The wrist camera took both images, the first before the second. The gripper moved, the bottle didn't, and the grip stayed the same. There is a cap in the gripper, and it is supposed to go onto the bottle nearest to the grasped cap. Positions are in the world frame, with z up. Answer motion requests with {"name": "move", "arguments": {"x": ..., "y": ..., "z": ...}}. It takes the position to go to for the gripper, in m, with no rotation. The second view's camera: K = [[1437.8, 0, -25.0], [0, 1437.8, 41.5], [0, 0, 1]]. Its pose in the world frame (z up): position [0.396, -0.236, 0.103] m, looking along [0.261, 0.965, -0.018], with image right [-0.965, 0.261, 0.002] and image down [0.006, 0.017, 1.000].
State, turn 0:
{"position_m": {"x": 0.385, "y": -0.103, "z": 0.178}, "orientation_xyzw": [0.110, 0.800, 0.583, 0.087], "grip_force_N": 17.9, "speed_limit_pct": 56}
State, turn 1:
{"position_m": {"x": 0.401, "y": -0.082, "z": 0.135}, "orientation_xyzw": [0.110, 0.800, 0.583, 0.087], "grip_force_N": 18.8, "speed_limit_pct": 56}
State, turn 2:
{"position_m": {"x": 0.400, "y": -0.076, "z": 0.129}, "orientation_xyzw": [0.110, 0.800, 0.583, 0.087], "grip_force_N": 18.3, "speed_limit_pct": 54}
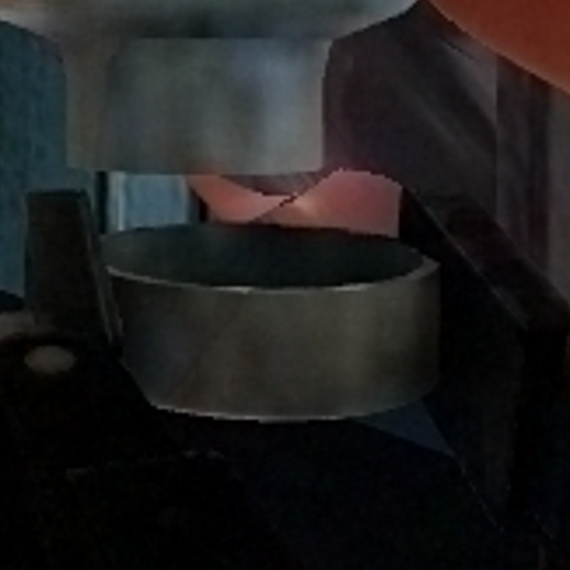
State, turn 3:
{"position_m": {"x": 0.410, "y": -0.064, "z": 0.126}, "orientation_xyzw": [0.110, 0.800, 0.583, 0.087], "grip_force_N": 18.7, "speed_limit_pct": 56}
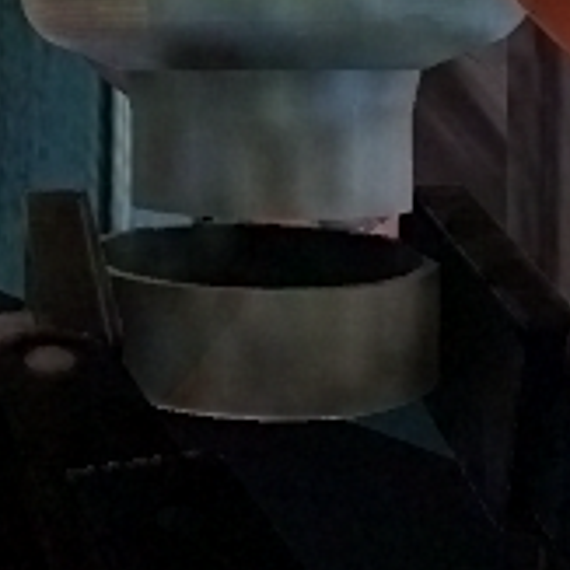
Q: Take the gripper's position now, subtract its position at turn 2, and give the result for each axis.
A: {"x": 0.010, "y": 0.012, "z": -0.003}

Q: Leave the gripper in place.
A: {"name": "move", "arguments": {"x": 0.410, "y": -0.064, "z": 0.126}}
